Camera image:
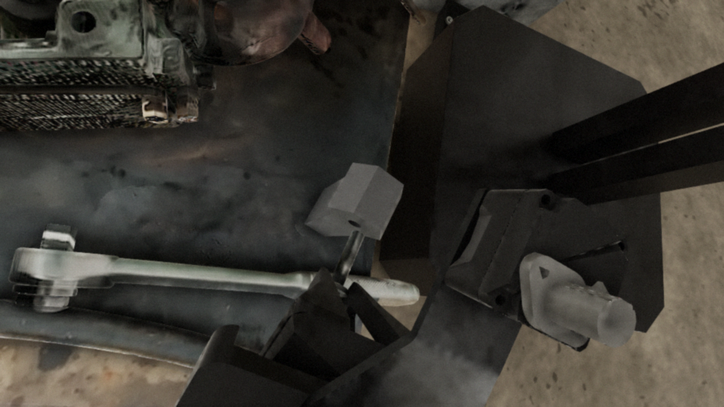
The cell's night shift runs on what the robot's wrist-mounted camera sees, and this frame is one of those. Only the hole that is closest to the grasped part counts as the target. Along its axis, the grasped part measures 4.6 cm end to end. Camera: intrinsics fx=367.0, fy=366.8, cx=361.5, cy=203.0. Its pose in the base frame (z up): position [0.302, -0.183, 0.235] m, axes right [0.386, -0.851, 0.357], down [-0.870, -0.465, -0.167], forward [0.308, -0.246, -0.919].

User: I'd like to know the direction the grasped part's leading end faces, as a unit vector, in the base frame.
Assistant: [0.99, -0.04, -0.14]
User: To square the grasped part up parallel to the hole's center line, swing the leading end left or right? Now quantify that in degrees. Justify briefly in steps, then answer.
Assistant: Leading end at (358, 233)
30 mm back along its center line: (338, 280)
If it were straight, that would be at (334, 279)
The difference has a component of 3.1 px right
At about 1.81 px/mm, that's 3.1 / 1.81 = 1.7 mm
Its back end leans asin(1.7 / 30) = 3° that way, so its leading end points left
=> 3° right
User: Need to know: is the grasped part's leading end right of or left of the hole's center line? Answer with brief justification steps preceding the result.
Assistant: Leading end at (358, 233), hole at (354, 224)
Gap along the axis ≈ 4.0 mm
Pushed straight in, it lands at (361, 227)
Its miss has a component of 7.7 px right
Scale that way ≈ 1.7 px/mm
Offset = 7.7 / 1.7 = 4.5 mm
=> right
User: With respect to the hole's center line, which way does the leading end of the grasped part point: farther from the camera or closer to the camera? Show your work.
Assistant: If it were straight, the grasped part would be seen about 75° from end-on
It's seen about 68° from end-on
Its back end leans 75 - 68 = 7° closer to the camera, so its leading end points farther from the camera
=> farther
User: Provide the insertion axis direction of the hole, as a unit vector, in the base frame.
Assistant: [1.00, -0.07, 0.00]
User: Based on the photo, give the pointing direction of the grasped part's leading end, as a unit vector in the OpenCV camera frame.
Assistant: [0.37, -0.82, 0.44]
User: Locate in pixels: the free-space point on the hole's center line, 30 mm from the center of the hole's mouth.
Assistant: (330, 269)
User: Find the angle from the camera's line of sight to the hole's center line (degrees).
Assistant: 74
